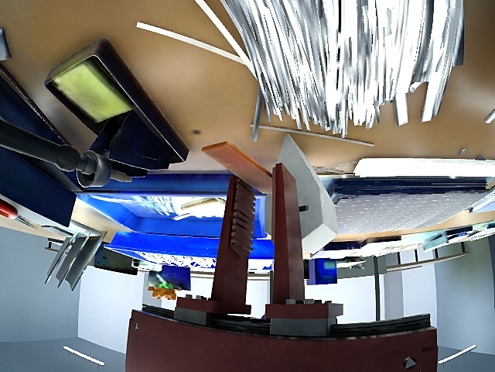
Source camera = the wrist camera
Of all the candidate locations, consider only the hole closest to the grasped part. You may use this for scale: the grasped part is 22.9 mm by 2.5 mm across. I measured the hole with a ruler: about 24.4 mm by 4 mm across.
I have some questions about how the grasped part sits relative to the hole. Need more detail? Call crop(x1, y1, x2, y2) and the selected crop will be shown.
crop(180, 130, 330, 280)
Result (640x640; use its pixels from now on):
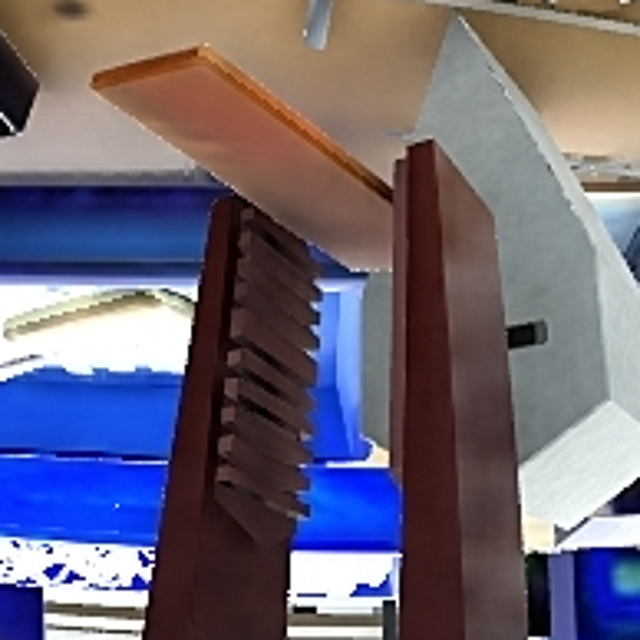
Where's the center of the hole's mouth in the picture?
[475, 344]
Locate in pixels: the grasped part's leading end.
[413, 261]
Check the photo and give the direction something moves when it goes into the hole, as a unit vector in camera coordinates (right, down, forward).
[0.55, 0.36, 0.75]
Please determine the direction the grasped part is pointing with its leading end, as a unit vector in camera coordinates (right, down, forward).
[0.56, 0.35, 0.75]
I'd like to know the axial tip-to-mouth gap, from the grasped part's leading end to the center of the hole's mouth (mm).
32 mm
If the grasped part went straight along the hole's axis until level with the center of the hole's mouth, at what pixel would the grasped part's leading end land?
[491, 321]
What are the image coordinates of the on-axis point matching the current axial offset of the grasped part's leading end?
[394, 289]
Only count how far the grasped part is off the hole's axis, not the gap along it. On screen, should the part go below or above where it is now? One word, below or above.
below
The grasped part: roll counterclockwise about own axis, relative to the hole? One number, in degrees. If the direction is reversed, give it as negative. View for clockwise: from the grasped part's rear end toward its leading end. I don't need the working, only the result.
-9.5
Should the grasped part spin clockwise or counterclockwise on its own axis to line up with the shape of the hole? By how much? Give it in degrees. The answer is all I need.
counterclockwise, 9.5°
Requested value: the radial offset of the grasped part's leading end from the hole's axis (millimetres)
5 mm
